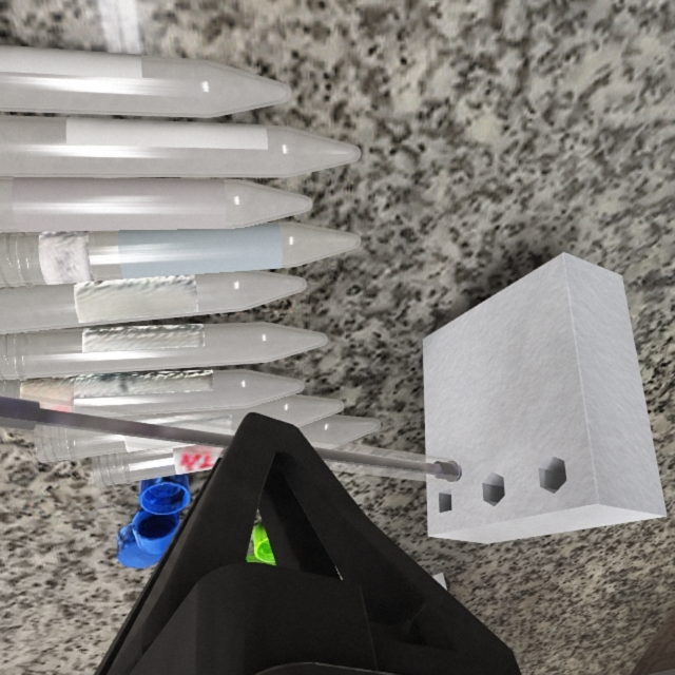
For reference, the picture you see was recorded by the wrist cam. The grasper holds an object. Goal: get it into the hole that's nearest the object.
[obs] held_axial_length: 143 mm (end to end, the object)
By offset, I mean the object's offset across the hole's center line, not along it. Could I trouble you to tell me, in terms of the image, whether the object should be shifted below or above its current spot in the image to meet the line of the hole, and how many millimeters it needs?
Below, 3.2 mm

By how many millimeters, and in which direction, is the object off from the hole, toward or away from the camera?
2.8 mm away from the camera

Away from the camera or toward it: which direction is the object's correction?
Toward the camera.

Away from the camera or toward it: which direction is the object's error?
Away from the camera.

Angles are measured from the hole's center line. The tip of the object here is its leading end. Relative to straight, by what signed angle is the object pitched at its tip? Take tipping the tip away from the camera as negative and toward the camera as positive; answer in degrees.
-10°

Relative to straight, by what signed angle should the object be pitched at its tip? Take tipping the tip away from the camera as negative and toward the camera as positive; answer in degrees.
+10°

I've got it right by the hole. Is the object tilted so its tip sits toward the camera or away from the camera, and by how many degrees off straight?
Tip away from the camera, 10°

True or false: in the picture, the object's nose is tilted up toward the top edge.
True

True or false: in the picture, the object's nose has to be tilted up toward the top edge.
False
